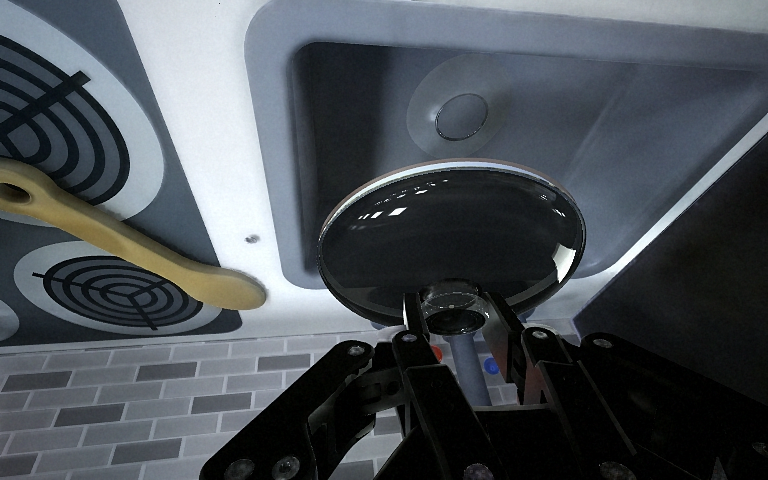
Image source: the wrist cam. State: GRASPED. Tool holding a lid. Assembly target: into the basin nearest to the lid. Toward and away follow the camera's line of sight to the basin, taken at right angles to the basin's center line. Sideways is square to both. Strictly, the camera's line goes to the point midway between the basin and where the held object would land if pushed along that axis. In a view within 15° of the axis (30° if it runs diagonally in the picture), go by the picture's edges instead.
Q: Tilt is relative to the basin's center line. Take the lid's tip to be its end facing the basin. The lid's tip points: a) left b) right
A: b
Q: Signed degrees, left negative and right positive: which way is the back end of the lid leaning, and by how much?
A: -7°
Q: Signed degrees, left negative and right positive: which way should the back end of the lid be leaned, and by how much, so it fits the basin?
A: +7°
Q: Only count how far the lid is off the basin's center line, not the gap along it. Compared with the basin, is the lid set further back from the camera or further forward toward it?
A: Further forward
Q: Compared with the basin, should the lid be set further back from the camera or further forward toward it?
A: Further back
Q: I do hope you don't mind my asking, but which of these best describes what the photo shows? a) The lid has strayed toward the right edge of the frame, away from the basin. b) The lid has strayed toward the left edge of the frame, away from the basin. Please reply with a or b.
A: b
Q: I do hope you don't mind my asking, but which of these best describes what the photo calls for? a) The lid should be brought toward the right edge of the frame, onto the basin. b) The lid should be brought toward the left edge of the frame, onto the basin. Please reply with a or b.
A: a
